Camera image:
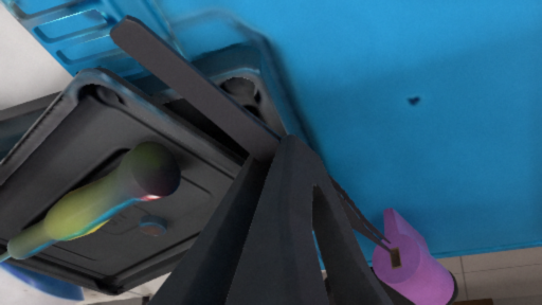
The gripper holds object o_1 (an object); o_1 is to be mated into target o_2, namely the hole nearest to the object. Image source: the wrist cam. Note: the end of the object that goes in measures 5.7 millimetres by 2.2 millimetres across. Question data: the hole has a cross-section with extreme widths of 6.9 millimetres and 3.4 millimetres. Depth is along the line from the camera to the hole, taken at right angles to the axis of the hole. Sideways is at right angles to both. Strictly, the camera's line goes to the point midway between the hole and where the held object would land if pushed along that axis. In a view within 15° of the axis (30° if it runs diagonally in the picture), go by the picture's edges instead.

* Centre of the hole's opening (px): [395, 258]
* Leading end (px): [392, 248]
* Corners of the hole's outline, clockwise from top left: [389, 250], [398, 248], [401, 265], [392, 267]
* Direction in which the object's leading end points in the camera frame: [0.61, 0.49, 0.62]
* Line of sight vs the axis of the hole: 31.7 deg
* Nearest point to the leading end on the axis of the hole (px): [392, 255]
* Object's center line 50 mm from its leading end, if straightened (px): [319, 189]
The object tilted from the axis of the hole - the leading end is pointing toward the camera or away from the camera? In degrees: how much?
Away, 1.2 deg
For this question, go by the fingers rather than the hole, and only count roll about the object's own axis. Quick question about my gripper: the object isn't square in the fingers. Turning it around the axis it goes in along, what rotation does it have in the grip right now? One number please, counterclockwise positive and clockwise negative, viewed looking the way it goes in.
7.5°
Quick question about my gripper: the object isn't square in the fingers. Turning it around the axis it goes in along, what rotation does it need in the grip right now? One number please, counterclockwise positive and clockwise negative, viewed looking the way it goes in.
-7.5°
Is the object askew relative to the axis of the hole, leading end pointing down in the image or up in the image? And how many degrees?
Up, 0.5 deg
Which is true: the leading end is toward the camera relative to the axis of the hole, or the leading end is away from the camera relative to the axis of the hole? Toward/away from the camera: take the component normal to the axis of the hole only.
Away
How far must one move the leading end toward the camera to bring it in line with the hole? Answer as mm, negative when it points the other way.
1.9
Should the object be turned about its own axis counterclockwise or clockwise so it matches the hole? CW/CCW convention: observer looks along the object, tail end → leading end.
Clockwise
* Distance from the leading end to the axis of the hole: 2.7 mm
